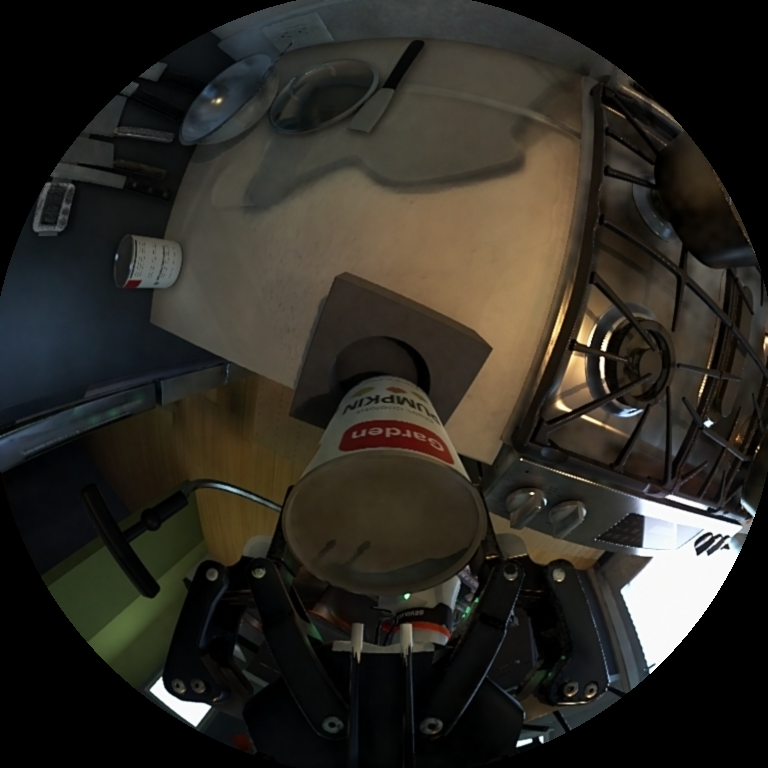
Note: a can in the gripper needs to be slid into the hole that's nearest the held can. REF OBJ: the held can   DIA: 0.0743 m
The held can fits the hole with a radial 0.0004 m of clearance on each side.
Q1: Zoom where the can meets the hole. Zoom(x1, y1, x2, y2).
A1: zoom(190, 170, 640, 620)
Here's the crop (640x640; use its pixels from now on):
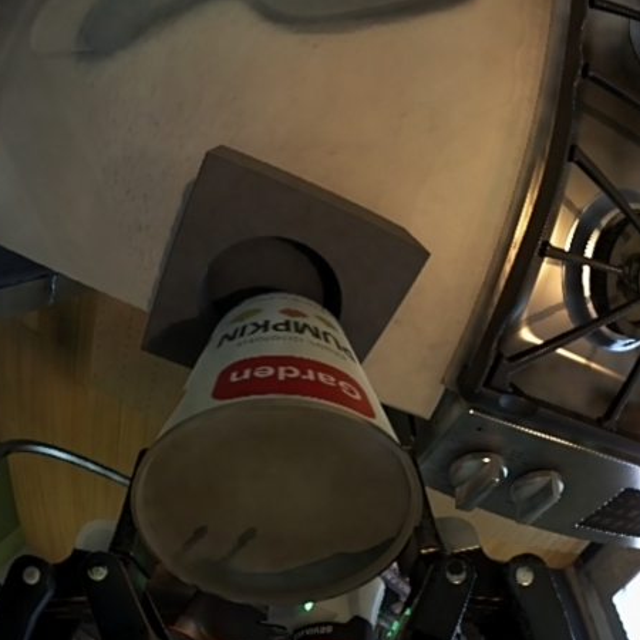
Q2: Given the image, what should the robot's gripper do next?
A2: Swing the can's back end 14° to the far side, pivoting on its leading end. Move the can 5 mm left and 24 mm to the near side. Then push it straight in.
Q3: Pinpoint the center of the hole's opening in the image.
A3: (269, 306)
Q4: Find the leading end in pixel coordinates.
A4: (278, 364)
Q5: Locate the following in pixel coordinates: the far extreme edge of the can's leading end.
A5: (276, 426)
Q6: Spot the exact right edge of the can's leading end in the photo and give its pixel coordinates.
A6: (350, 365)
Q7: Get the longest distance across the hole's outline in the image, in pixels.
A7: 145 px
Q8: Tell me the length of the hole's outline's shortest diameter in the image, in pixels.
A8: 129 px
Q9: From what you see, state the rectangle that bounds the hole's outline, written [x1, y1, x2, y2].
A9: [196, 236, 341, 365]
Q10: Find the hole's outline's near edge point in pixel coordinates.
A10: (270, 235)
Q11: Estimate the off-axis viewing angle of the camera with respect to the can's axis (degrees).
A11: 22°
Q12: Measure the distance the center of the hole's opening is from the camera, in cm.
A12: 19.8 cm
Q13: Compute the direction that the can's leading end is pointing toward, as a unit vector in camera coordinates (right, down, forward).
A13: [0.01, -0.23, 0.97]
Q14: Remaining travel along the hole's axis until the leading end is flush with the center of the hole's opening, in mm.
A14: 17 mm
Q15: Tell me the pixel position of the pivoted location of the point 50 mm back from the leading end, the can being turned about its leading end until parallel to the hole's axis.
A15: (278, 436)
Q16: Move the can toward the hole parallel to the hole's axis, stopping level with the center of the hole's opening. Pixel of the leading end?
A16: (278, 345)
